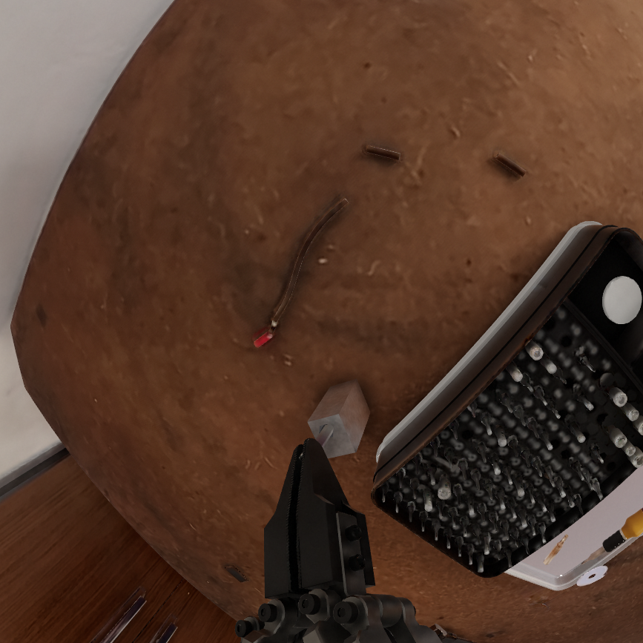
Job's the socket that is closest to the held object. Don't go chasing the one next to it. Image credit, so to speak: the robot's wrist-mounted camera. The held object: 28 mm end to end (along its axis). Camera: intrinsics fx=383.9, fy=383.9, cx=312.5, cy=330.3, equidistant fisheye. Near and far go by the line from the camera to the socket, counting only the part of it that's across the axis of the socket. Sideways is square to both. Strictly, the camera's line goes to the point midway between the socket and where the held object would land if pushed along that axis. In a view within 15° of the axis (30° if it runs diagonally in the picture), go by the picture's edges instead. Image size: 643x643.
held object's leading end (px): [329, 428]
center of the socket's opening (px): [326, 431]
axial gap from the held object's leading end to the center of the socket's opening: 2.9 mm
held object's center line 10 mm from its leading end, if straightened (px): [323, 439]
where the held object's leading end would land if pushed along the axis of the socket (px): [330, 425]

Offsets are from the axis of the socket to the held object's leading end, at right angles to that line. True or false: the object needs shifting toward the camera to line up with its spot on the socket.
False

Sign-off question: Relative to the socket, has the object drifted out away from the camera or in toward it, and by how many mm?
In toward the camera, 4.1 mm
